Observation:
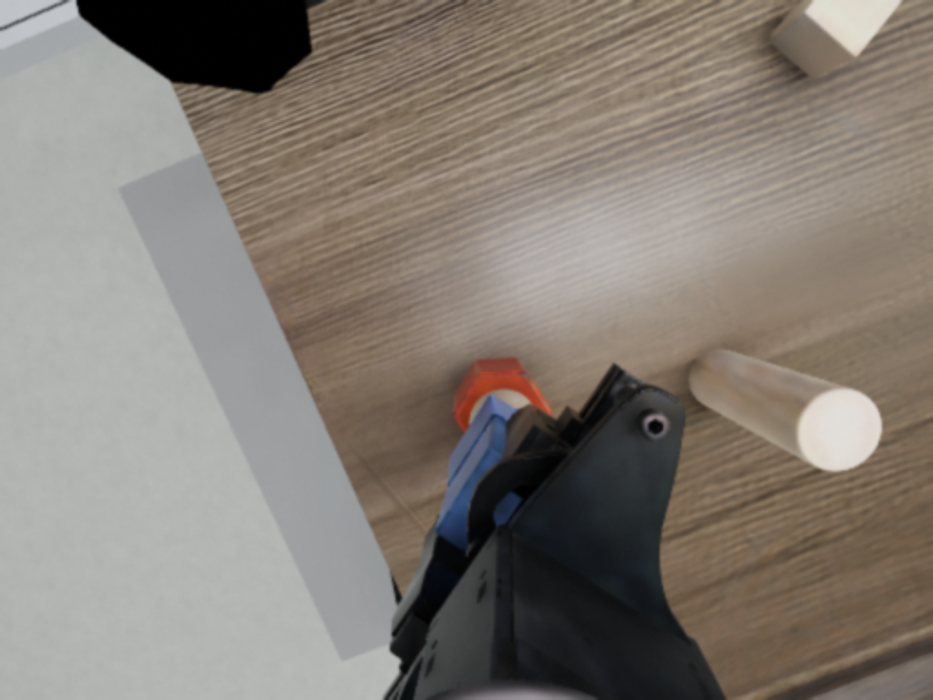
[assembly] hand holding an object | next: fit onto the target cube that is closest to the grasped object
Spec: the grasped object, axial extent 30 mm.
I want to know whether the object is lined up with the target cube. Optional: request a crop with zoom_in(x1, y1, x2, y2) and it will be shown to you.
zoom_in(350, 370, 610, 630)
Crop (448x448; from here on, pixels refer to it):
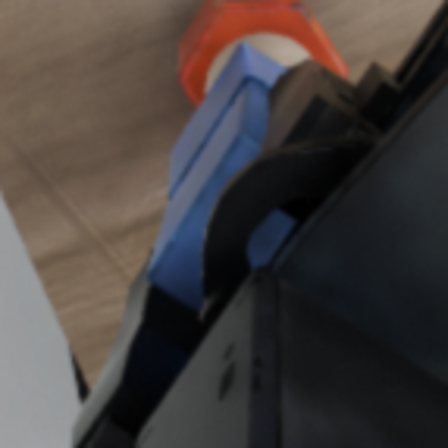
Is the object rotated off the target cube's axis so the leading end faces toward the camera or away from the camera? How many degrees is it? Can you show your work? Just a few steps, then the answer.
If it were straight, the object would be seen about 21° from end-on
It's seen about 20° from end-on
Its tail end leans 21 - 20 = 1° toward the camera, so its leading end points away from the camera
Final answer: away, 1 deg
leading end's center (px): (270, 189)
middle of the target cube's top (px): (269, 174)
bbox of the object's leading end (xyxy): [162, 82, 380, 292]
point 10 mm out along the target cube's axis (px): (274, 194)
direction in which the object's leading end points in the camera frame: [0.07, -0.12, 0.99]
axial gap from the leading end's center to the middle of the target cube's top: 3.1 mm
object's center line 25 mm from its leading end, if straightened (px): (282, 245)
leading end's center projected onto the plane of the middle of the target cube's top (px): (268, 183)
